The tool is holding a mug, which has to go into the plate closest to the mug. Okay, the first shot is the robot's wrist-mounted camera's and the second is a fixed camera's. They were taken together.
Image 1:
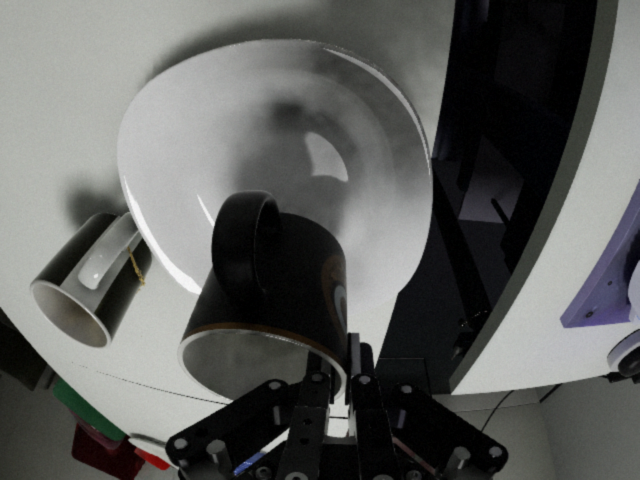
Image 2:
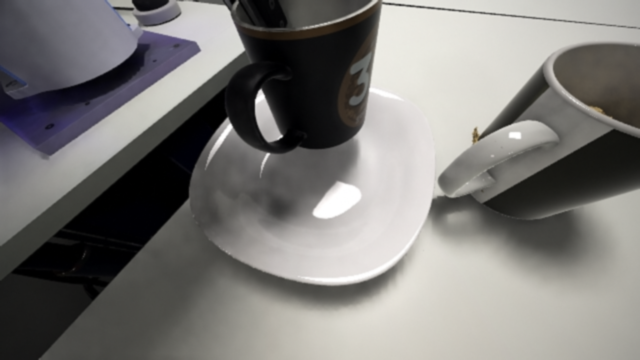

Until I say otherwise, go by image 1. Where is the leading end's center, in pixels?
[283, 263]

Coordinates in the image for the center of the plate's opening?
[261, 218]

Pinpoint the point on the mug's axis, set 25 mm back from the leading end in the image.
[277, 289]

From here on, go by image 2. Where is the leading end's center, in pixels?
[320, 116]

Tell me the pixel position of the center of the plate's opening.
[316, 147]

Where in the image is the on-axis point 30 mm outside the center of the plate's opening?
[311, 122]

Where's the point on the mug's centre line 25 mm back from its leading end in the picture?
[317, 93]

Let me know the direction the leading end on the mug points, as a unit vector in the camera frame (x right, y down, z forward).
[0.10, 0.50, 0.86]

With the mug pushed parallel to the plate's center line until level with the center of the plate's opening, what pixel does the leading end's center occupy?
[320, 119]

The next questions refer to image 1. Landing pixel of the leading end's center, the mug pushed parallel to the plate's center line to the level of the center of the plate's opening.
[284, 259]

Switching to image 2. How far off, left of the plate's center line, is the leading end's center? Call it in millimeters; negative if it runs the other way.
-8.2

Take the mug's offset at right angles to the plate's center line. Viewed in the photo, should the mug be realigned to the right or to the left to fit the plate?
Left

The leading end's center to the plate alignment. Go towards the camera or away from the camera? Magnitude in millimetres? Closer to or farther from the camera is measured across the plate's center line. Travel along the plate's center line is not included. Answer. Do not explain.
35.3 mm towards

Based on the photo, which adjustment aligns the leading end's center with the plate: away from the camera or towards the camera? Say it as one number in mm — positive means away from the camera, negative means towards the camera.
-35.3

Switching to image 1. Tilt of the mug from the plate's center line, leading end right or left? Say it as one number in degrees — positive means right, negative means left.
-1
